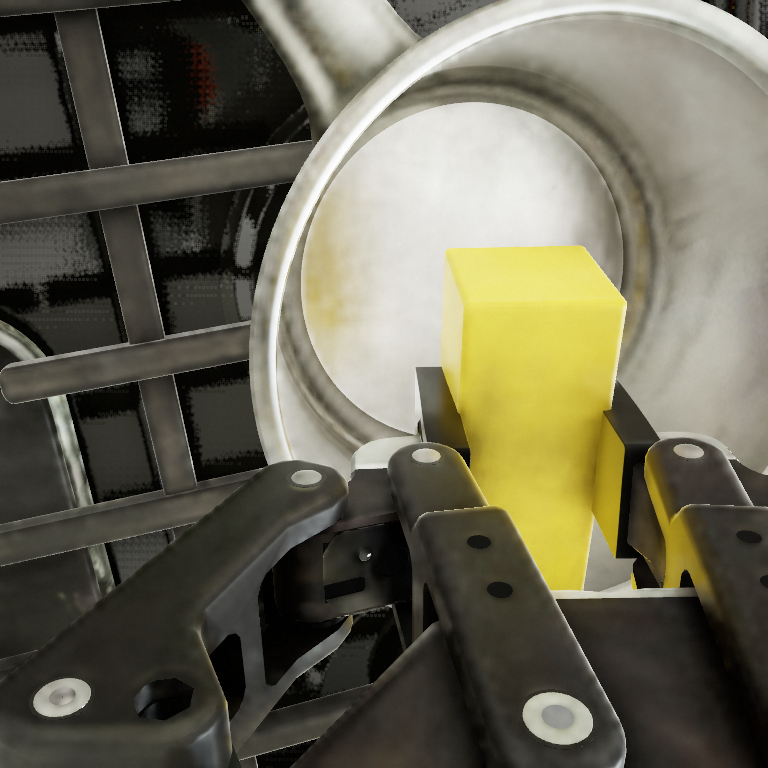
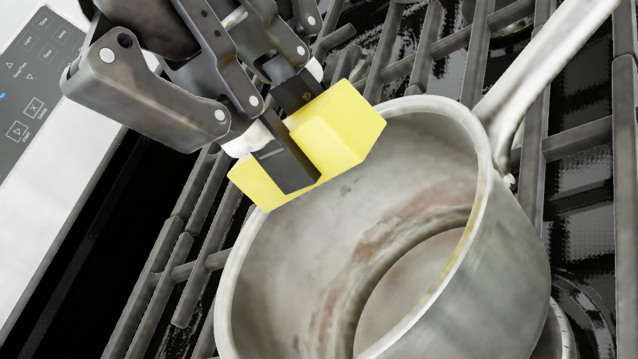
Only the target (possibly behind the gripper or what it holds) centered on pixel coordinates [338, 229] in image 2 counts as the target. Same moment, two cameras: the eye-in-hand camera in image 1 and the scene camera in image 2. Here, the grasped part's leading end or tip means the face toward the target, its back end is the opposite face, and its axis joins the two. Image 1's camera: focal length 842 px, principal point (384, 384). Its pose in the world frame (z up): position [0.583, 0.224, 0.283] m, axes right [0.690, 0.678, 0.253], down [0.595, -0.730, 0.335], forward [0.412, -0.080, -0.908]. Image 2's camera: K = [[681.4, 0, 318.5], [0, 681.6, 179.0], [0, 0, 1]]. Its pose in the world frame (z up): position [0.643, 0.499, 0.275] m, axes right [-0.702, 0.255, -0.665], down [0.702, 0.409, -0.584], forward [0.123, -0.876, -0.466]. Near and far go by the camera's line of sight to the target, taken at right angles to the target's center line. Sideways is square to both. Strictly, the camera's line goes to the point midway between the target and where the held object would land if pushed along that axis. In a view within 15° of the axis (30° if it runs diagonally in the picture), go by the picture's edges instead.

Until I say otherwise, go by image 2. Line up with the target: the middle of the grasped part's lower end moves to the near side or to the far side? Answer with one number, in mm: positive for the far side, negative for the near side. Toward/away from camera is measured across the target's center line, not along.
-22.6
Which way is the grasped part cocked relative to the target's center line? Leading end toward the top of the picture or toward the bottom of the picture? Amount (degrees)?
4° down
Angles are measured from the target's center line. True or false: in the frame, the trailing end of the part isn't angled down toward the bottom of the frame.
True
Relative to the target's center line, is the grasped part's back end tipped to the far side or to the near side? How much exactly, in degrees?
14° to the far side
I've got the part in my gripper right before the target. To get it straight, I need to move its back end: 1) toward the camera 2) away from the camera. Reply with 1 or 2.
1
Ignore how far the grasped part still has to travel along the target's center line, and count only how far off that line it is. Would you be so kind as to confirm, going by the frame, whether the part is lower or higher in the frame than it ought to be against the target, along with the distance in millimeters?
Higher, 15.3 mm
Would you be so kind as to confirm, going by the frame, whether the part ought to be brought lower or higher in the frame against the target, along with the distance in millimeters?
Lower, 15.3 mm
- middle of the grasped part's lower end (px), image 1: (500, 416)
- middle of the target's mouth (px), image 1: (584, 346)
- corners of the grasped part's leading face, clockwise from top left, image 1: (443, 245), (584, 243), (546, 554), (431, 558)
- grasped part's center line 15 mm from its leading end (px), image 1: (514, 455)
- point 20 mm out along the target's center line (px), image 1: (629, 375)
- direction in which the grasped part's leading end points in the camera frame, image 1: [-0.06, -0.48, 0.87]
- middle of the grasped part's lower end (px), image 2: (323, 171)
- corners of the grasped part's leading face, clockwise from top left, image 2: (291, 178), (388, 122), (363, 162), (265, 214)
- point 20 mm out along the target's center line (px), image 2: (308, 204)
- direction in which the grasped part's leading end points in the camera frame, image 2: [0.69, 0.69, 0.24]
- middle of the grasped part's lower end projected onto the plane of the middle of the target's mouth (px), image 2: (341, 187)
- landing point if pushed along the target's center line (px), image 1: (478, 395)
